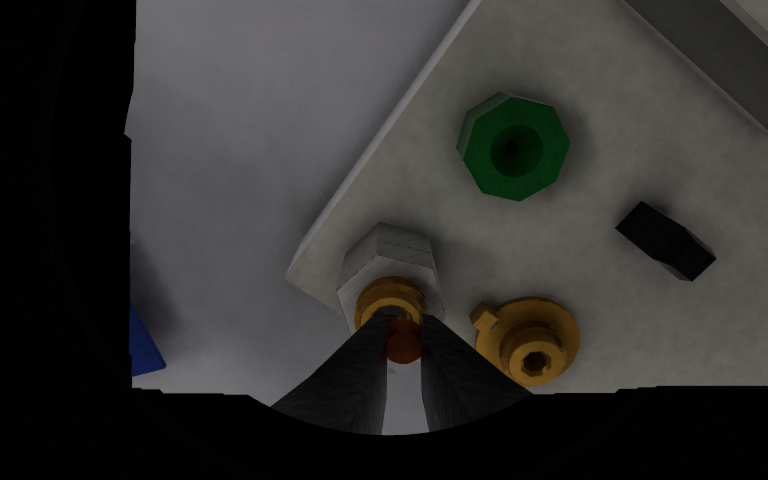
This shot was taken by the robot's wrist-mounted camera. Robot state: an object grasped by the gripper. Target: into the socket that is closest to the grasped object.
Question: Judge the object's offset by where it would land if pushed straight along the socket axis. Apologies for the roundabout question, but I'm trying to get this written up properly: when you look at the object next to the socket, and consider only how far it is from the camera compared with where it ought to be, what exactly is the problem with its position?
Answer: It's too close to the camera

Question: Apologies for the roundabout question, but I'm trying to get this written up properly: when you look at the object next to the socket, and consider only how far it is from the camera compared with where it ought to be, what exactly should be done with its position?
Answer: Move it farther from the camera

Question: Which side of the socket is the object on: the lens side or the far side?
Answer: the lens side

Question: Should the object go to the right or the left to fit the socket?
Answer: It should go to the left.

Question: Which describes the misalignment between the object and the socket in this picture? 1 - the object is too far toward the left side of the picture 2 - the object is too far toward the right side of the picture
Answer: 2
